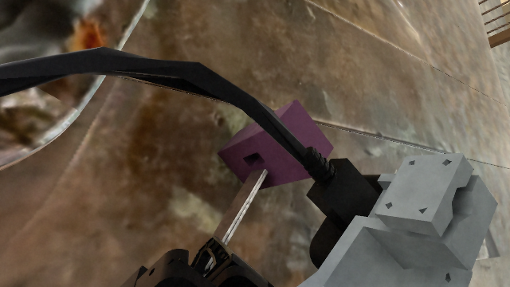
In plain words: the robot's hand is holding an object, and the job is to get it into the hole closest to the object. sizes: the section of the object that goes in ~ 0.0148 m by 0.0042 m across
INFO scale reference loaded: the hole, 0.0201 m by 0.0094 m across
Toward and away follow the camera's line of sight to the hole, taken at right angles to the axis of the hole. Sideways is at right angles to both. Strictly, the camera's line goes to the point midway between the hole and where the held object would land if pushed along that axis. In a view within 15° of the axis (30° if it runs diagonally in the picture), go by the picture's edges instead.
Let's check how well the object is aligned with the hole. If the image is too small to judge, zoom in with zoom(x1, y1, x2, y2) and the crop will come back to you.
zoom(200, 140, 310, 250)
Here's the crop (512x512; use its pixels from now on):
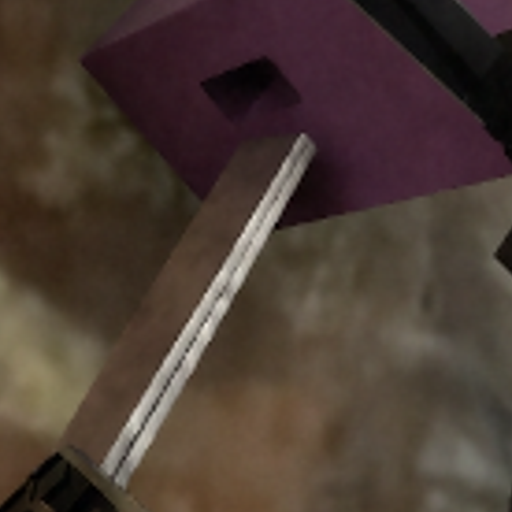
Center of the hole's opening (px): (249, 91)
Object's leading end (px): (279, 143)
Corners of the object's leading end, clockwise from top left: (240, 139), (305, 130), (320, 147), (255, 155)
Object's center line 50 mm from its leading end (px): (121, 411)
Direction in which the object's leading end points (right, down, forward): [0.45, -0.69, 0.57]
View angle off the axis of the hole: 57 degrees
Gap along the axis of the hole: 2.1 mm
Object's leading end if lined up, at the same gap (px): (242, 100)
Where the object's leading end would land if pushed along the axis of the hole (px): (286, 134)
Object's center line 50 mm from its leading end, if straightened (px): (85, 382)
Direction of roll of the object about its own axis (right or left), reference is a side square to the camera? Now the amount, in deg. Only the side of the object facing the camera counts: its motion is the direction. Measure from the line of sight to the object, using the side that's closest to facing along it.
Right, 33 degrees
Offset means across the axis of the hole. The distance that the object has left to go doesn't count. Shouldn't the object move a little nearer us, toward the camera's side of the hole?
Yes
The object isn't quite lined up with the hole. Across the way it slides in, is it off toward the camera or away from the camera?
away
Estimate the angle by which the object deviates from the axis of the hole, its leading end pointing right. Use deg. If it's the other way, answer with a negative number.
-7
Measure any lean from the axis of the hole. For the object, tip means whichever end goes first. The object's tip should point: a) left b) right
b
